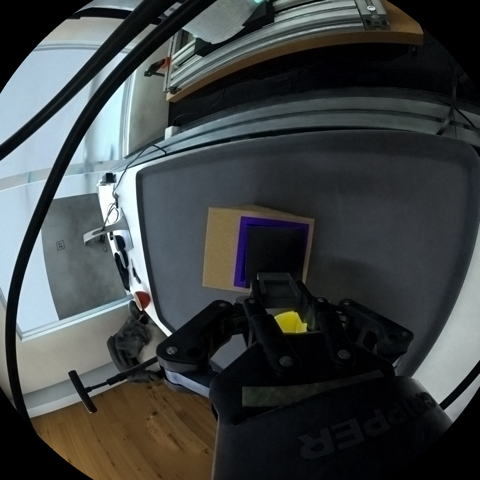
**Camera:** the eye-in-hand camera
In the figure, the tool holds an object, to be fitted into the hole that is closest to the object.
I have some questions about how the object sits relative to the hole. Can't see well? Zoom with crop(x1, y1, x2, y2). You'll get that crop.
crop(220, 190, 330, 300)
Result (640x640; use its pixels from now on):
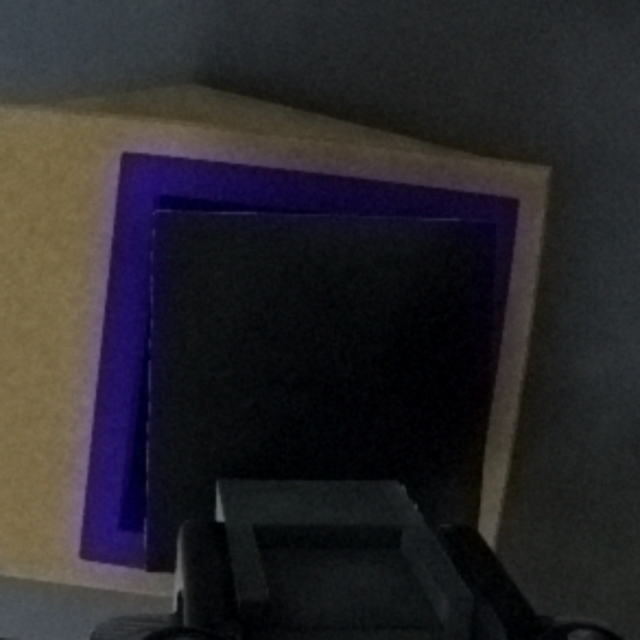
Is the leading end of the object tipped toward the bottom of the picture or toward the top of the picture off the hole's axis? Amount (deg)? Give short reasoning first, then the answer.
Leading end at (318, 392)
50 mm back along its center line: (375, 488)
If it were straight, that would be at (355, 463)
The difference has a component of 25.1 px toward the bottom of the picture
At about 7.53 px/mm, that's 25.1 / 7.53 = 3.3 mm
Its back end leans asin(3.3 / 50) = 4° that way, so its leading end points toward the top of the picture
Answer: 4° up
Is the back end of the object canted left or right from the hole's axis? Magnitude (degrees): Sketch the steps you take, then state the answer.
Leading end at (318, 392)
50 mm back along its center line: (375, 488)
If it were straight, that would be at (355, 463)
The difference has a component of 21.0 px right
At about 7.67 px/mm, that's 21.0 / 7.67 = 2.7 mm
Its back end leans asin(2.7 / 50) = 3° that way, so its leading end points left
Answer: 3° right
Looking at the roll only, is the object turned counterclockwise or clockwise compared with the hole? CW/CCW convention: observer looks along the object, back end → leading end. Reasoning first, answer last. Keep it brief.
Across its leading end, its midline runs from (149, 389) to (480, 394)
Matched to the hole, that would run from (150, 375) to (478, 407)
So it's rolled about 5° counterclockwise
Answer: counterclockwise
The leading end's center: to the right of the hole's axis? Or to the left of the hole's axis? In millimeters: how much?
2.2 mm right
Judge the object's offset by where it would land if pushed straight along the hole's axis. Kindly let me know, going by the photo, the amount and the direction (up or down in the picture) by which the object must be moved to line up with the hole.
Down, 1.3 mm
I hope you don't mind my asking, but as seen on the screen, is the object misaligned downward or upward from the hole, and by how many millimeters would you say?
Upward, 1.3 mm
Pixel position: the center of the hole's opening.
(298, 385)
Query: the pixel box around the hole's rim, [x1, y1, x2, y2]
[117, 193, 481, 564]
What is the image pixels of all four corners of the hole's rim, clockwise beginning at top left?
(154, 193), (481, 232), (430, 564), (117, 531)
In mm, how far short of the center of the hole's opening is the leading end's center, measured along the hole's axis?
Unclear when looking along the axis: about 0 to 22 mm. A look from the side would help.
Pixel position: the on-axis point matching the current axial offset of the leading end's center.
(305, 400)
